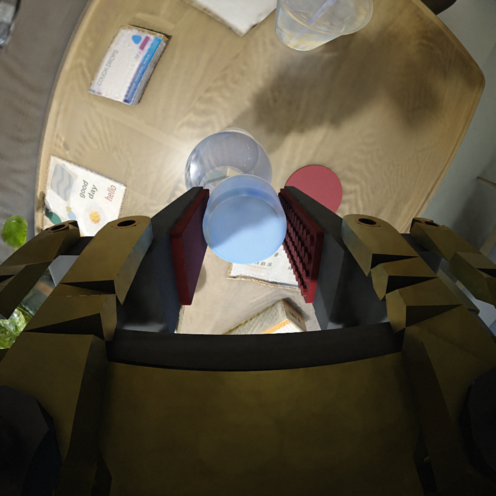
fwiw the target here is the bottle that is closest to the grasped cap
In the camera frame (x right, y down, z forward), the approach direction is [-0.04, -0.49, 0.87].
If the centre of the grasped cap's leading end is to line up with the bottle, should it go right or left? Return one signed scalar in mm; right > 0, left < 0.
-9.1
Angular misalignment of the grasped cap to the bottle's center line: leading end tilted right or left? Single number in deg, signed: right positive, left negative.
0
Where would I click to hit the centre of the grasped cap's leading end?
[243, 208]
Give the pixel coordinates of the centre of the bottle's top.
[223, 203]
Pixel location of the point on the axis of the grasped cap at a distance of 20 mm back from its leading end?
[244, 228]
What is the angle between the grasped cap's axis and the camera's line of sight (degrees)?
21°
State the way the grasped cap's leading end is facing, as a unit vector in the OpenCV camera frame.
[-0.03, -0.50, 0.86]
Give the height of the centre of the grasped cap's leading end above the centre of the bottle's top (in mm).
4.3 mm
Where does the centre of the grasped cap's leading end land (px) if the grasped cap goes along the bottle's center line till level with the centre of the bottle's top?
[243, 205]
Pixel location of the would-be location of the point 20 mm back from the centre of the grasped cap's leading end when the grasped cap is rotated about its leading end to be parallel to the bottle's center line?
[245, 227]
